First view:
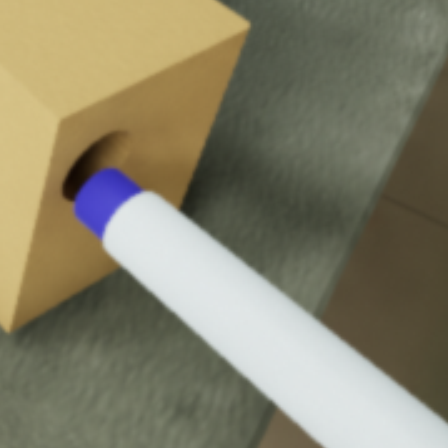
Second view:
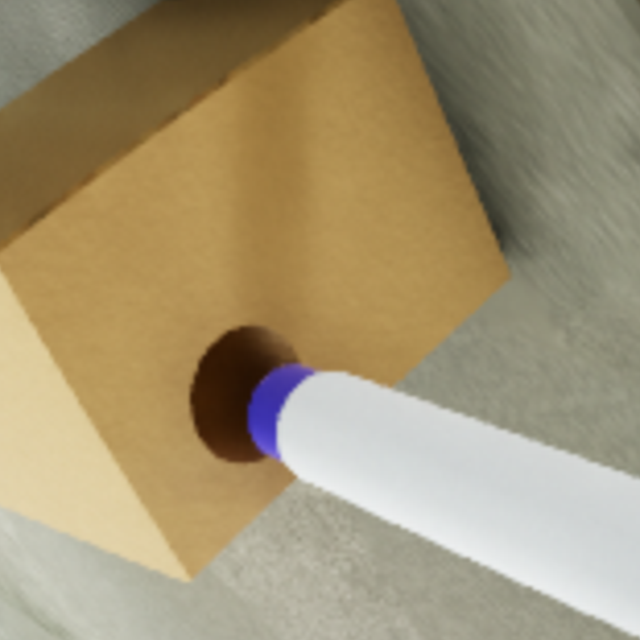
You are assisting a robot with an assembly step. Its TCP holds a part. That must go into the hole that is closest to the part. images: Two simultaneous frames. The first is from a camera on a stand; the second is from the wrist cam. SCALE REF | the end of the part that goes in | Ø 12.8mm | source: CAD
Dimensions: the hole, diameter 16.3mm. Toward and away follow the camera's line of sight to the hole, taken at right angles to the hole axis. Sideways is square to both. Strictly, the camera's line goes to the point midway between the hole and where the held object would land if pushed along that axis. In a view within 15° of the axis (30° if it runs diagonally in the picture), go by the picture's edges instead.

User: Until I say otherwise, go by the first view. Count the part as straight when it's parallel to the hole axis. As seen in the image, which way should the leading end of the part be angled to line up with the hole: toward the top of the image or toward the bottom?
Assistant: top
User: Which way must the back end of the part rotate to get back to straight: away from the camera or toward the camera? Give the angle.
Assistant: Away from the camera, 5.8°
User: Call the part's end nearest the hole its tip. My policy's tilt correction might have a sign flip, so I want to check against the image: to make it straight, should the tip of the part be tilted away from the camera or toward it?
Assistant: The tip should be tilted toward the camera.
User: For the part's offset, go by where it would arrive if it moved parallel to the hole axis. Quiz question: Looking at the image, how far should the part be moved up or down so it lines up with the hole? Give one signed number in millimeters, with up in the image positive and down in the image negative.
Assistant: +4 mm
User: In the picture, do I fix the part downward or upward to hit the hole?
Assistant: Fix it upward in the picture.
